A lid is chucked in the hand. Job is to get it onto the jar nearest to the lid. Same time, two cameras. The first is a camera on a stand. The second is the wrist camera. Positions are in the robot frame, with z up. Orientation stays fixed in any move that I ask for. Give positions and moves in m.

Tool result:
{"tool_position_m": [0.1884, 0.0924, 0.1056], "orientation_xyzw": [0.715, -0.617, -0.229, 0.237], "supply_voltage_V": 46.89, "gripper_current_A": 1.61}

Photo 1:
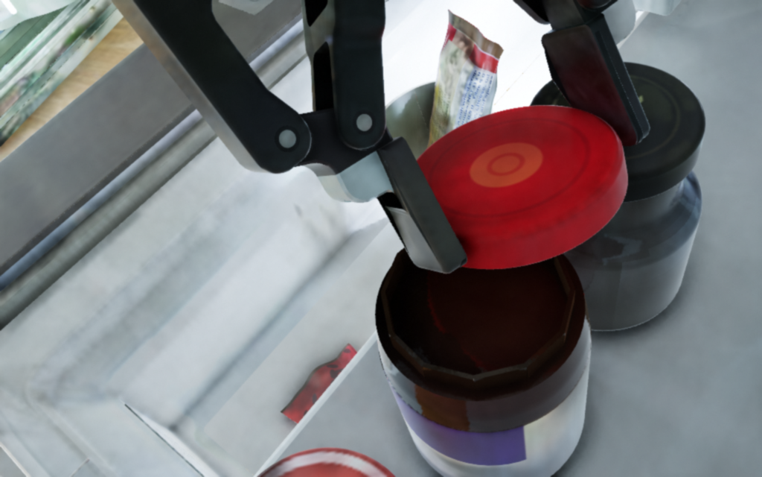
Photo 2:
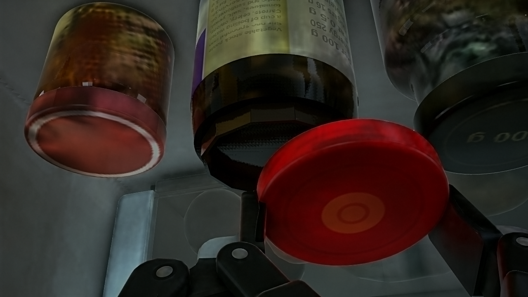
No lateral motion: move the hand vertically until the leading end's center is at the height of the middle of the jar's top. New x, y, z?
[0.1884, 0.0924, 0.0891]
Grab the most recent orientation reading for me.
[0.715, -0.617, -0.229, 0.237]
